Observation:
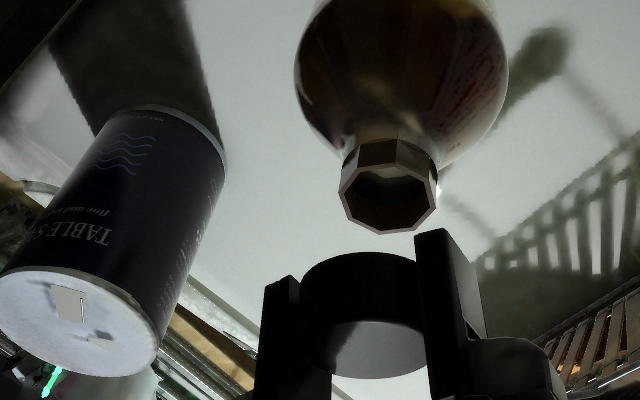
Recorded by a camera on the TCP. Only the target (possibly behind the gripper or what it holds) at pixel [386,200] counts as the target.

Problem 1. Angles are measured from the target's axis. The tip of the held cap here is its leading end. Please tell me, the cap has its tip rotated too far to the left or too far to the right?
Too far to the left.
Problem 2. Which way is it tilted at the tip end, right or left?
left
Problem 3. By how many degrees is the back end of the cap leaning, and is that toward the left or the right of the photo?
7°, toward the right.
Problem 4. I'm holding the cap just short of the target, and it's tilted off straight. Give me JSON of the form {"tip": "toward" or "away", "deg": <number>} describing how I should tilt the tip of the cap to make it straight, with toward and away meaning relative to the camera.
{"tip": "away", "deg": 9}
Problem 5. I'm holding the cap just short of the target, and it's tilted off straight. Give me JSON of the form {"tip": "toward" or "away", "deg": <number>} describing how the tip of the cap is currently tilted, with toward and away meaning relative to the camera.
{"tip": "toward", "deg": 9}
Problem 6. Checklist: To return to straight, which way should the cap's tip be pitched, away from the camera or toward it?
The tip should be pitched 9° away from the camera.
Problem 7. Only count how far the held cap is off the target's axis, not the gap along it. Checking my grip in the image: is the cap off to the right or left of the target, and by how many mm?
Left, 2.4 mm
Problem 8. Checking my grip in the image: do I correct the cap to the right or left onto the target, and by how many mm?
Right, 2.4 mm
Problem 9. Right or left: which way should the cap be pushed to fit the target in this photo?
It should be pushed to the right.
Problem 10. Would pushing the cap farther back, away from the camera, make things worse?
Yes
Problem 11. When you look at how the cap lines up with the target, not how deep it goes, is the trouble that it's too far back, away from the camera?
Yes
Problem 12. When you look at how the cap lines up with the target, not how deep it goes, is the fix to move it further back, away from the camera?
No
